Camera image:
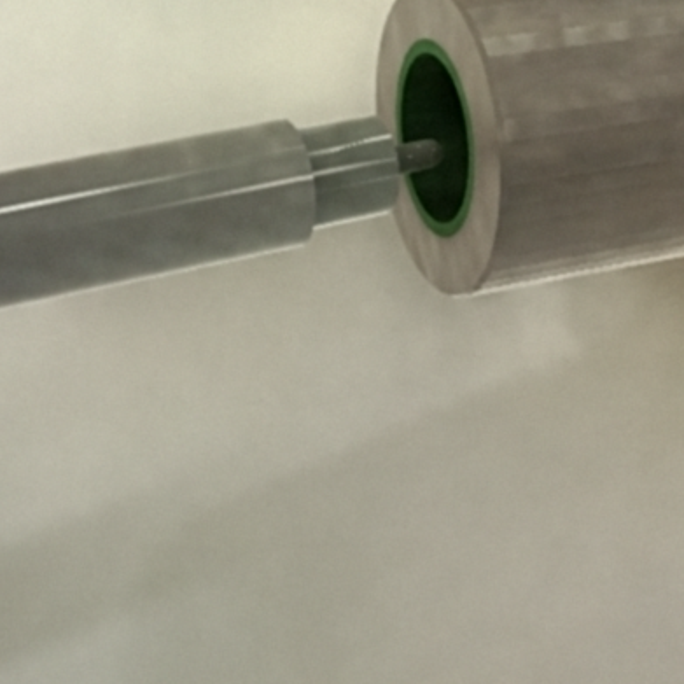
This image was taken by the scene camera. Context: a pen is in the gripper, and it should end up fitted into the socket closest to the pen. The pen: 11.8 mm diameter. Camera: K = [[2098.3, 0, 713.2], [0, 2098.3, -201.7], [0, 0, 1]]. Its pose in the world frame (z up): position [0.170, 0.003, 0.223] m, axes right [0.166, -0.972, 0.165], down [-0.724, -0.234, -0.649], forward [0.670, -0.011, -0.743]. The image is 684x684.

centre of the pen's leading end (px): (442,150)
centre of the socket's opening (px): (433,137)
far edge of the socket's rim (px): (402,142)
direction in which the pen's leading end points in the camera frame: [0.84, -0.09, 0.54]
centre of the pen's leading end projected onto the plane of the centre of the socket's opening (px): (450,149)

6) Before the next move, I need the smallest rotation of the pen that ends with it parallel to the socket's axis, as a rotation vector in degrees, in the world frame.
[0, 0, -3]

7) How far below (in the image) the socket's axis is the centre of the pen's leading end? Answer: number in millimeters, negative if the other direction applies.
+1.4

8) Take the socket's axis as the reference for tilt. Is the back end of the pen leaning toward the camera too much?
Yes

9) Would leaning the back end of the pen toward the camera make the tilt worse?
Yes

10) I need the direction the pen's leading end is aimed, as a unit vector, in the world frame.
[0.57, -0.80, -0.20]

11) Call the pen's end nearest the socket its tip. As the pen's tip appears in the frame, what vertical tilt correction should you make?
Tip tilted down

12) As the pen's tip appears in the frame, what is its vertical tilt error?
Tip tilted up

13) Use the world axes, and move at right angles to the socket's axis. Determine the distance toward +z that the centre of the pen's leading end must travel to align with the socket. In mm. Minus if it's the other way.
-2.5

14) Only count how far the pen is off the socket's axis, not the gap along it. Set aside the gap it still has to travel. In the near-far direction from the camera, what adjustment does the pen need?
Move it farther from the camera.

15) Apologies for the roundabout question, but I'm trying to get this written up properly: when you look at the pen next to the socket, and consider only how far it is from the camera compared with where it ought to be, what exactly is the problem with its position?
It's too close to the camera
